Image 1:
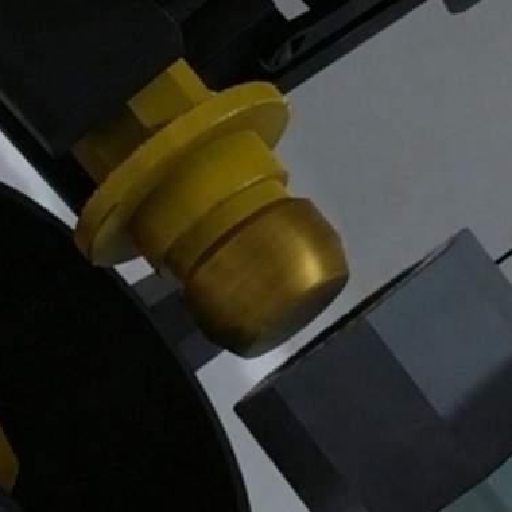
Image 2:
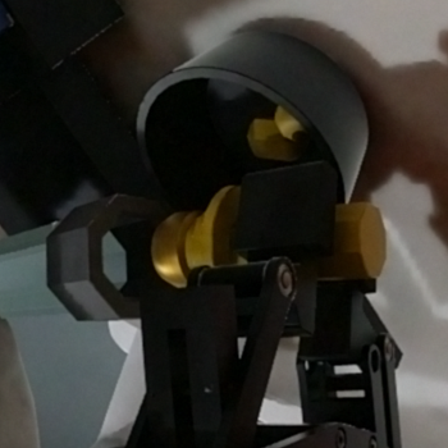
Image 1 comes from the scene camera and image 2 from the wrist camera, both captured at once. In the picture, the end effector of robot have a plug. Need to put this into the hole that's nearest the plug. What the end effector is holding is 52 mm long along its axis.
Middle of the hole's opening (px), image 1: [349, 316]
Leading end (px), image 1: [298, 317]
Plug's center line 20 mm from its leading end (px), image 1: [186, 178]
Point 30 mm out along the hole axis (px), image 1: [177, 89]
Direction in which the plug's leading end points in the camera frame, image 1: [0.62, 0.74, -0.26]
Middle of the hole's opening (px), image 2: [138, 256]
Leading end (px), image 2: [170, 250]
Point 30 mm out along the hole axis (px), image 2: [226, 240]
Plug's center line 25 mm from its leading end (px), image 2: [259, 246]
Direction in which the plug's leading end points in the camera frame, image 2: [-0.91, 0.09, 0.40]
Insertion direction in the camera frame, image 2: [-0.80, 0.19, 0.57]
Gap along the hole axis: 0.0031 m
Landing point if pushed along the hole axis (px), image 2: [162, 252]
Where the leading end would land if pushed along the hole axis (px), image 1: [315, 340]
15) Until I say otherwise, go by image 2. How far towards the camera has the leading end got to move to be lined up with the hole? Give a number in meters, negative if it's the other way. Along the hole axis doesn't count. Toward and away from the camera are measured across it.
0.0073
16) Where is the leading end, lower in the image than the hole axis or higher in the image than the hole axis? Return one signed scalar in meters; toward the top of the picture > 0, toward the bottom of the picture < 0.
0.0000
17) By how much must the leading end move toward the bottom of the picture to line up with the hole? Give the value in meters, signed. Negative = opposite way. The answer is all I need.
0.0000
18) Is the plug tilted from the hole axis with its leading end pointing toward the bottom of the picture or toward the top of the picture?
Up
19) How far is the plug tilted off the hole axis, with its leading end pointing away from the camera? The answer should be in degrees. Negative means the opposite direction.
-12
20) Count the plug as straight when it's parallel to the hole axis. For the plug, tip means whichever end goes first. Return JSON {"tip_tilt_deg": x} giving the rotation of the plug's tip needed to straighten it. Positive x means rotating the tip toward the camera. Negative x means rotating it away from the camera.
{"tip_tilt_deg": -12}
